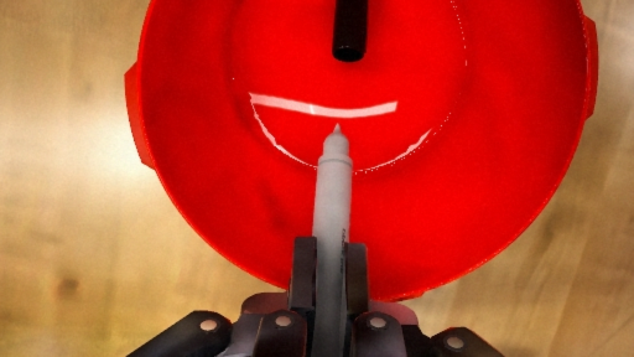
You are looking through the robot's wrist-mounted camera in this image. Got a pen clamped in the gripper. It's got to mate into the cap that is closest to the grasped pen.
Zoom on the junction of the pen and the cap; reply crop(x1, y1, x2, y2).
crop(230, 0, 460, 230)
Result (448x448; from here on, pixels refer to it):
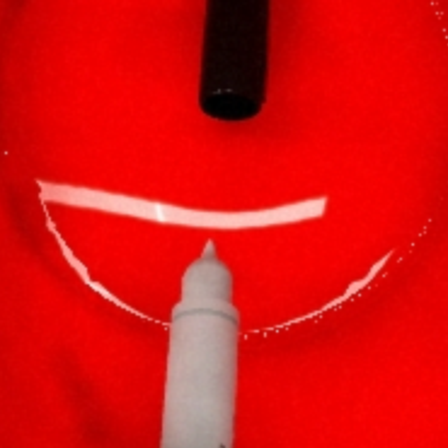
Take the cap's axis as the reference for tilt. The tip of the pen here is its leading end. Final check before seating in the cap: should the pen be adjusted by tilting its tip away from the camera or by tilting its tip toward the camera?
It should be adjusted by tilting its tip 11.0° toward the camera.
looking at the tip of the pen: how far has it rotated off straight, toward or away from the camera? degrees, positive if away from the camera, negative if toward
+11.0°
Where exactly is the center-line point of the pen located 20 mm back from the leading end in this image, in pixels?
(203, 339)
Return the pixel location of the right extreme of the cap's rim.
(257, 108)
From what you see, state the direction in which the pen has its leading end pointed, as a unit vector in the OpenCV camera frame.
[0.07, -0.88, 0.47]
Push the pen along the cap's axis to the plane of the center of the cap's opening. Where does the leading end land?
(219, 99)
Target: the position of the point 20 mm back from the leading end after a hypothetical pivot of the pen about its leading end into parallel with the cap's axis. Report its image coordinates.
(202, 348)
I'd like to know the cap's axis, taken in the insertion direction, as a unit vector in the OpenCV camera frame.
[0.07, -0.95, 0.30]
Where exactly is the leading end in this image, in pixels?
(210, 241)
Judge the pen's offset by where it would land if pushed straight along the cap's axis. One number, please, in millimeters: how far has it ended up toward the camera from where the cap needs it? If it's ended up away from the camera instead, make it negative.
+3 mm
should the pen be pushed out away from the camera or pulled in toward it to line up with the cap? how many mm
pushed out away from the camera, 3 mm
